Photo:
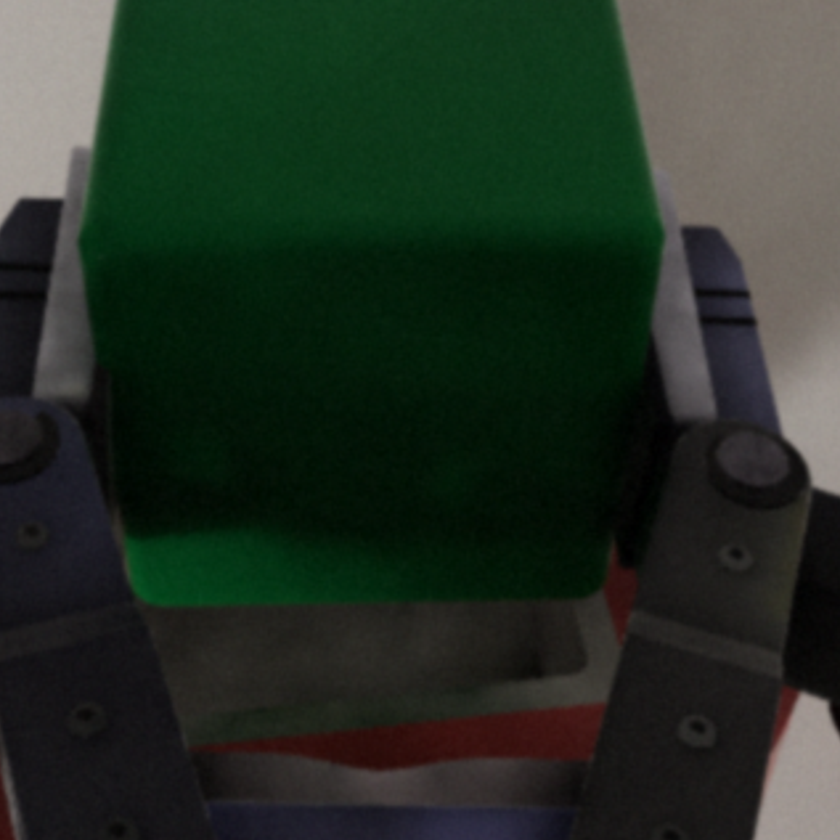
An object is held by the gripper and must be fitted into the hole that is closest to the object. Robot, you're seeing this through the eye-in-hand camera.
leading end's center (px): [366, 434]

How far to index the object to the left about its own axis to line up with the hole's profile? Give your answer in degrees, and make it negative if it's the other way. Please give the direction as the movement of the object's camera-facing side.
-7
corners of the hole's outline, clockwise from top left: [116, 385], [504, 353], [593, 673], [132, 721]

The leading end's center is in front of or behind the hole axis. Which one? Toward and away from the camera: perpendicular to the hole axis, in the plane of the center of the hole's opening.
behind

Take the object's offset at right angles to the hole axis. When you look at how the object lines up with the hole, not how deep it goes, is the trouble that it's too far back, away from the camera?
Yes
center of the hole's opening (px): [337, 518]
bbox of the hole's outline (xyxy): [116, 353, 593, 721]
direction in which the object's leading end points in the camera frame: [0.00, 0.69, 0.72]

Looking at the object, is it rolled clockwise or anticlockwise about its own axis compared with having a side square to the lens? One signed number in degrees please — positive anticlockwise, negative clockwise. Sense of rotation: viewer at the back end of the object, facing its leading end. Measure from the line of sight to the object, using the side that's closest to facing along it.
1
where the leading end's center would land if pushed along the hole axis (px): [364, 510]
